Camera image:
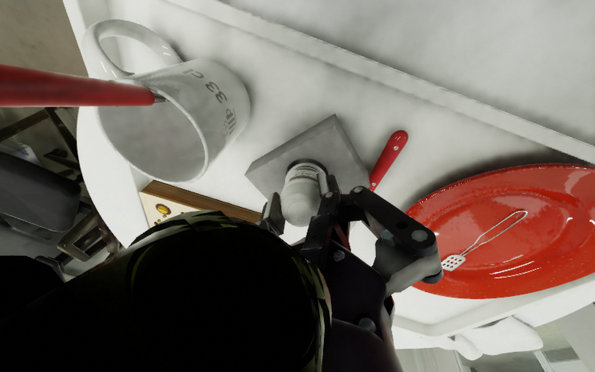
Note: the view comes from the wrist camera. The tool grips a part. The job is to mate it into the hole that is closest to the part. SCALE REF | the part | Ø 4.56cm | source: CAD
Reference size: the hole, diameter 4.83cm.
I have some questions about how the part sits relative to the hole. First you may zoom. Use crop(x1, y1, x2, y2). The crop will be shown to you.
crop(230, 130, 380, 280)
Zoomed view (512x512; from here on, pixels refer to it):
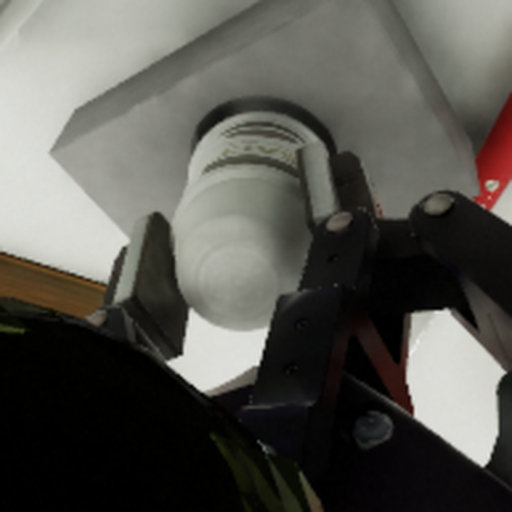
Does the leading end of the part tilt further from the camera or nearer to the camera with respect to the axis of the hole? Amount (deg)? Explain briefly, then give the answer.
If it were straight, the part would be seen about 39° from end-on
It's seen about 19° from end-on
Its back end leans 39 - 19 = 20° nearer to the camera, so its leading end points further from the camera
Final answer: Further, 20°
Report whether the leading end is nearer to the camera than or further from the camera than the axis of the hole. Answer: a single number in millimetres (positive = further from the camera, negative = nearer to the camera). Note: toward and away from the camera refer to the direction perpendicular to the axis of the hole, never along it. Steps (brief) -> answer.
Leading end at (261, 182), hole at (263, 160)
Gap along the axis ≈ 10.7 mm
Pushed straight in, it lands at (265, 161)
Its miss has a component of 1.1 px further from the camera
Scale that way ≈ 2.46 px/mm
Offset = 1.1 / 2.46 = 0.4 mm
Final answer: 0.4
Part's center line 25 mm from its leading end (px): (254, 210)
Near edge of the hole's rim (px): (275, 97)
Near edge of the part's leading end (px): (275, 112)
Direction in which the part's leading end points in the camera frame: [0.11, -0.33, 0.94]
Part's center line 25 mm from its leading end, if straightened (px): (250, 235)
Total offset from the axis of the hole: 0.8 mm
